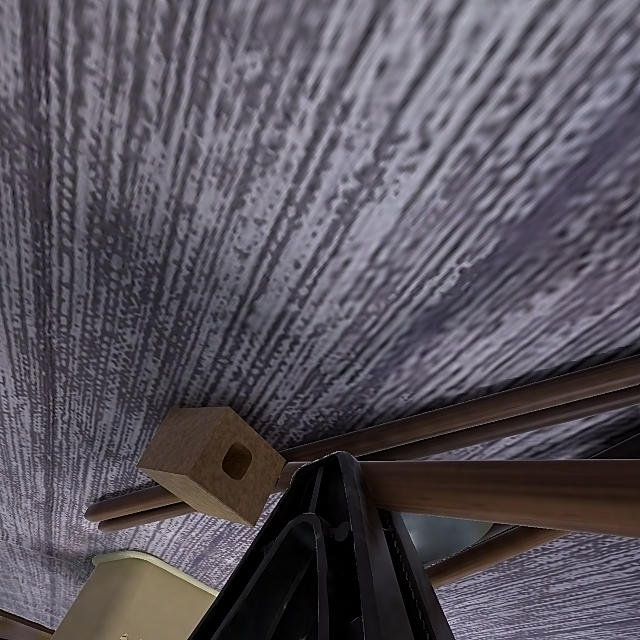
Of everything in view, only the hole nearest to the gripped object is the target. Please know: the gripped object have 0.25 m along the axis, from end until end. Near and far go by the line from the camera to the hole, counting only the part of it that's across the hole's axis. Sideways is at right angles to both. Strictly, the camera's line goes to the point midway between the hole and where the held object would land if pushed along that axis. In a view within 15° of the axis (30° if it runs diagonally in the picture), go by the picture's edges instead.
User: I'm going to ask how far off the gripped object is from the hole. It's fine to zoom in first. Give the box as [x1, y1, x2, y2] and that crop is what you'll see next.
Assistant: [170, 410, 330, 570]
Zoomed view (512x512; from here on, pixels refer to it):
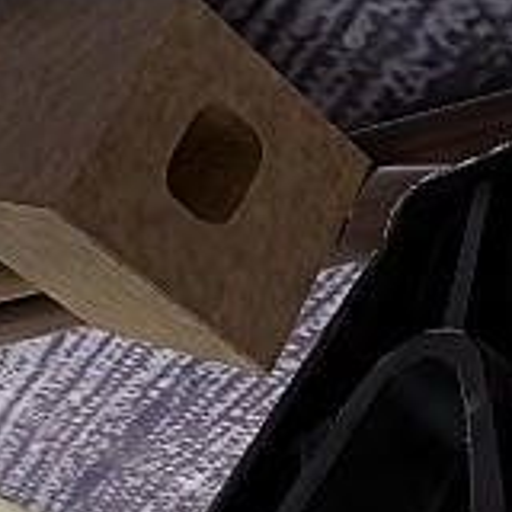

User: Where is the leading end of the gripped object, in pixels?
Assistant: (385, 226)

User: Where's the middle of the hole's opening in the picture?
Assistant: (215, 163)

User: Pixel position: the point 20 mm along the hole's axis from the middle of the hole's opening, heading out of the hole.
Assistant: (385, 181)

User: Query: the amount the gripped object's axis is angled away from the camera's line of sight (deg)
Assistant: 37°

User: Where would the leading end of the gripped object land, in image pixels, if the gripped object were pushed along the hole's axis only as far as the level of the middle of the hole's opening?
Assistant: (206, 201)

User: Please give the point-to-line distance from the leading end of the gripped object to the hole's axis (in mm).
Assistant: 3.0 mm
